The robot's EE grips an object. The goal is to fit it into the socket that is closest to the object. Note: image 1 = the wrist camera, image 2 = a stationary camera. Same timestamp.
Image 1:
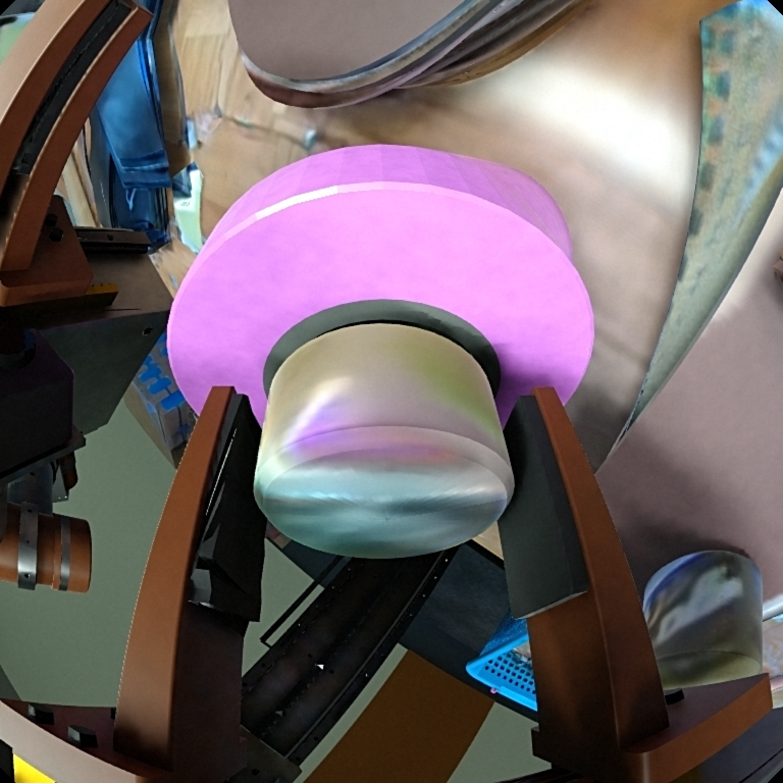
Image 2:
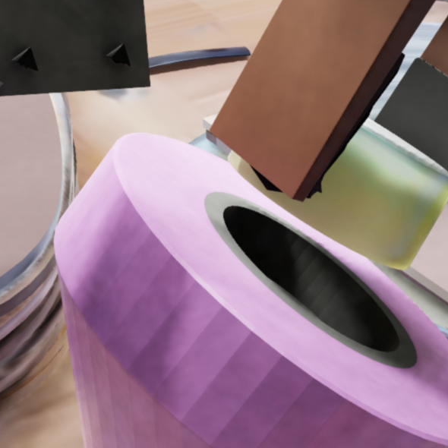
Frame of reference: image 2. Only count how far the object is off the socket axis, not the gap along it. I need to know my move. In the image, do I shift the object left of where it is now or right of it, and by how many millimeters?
Right of it, 8 mm
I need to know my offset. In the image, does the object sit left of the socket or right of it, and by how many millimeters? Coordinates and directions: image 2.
Left of it, 8 mm
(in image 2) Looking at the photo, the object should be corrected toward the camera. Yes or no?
Yes
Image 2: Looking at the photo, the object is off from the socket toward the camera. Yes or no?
No
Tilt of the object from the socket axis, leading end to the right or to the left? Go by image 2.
right
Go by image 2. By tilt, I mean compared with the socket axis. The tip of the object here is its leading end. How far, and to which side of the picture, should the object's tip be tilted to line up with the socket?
6° to the left
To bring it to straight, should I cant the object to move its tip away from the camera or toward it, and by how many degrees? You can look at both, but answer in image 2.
Tip away from the camera, 3°
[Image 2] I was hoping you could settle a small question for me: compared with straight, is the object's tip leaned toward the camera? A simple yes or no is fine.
Yes
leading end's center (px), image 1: (381, 418)
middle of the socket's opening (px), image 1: (383, 396)
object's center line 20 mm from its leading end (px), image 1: (384, 505)
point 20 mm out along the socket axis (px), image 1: (386, 470)
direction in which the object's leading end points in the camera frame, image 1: [-0.04, -0.72, 0.69]
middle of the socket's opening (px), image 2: (312, 276)
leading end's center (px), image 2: (318, 210)
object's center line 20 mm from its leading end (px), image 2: (364, 136)
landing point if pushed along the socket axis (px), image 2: (286, 251)
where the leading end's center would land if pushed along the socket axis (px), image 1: (379, 373)
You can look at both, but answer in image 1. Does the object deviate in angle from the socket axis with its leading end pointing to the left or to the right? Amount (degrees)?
0°
